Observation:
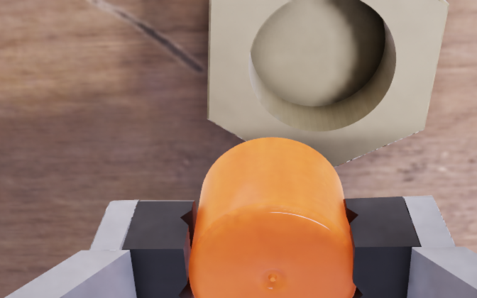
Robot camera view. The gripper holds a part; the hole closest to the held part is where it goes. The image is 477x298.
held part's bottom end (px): (271, 201)
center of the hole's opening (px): (321, 65)
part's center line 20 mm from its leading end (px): (272, 264)
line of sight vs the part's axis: 30°
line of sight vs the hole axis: 21°
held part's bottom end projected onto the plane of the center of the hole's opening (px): (270, 123)
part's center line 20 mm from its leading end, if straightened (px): (272, 267)

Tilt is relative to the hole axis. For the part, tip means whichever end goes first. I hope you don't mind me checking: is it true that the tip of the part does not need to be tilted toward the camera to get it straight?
No

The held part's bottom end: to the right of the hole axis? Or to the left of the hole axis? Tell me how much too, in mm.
left, 13 mm

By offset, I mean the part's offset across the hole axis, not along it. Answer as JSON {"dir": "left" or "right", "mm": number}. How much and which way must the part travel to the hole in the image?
{"dir": "right", "mm": 13}

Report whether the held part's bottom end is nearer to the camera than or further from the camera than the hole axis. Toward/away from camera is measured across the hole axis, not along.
further

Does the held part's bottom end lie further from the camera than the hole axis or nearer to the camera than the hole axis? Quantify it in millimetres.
further, 13 mm

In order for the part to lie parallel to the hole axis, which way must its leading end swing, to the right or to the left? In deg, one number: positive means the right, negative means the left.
0
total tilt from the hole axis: 2°
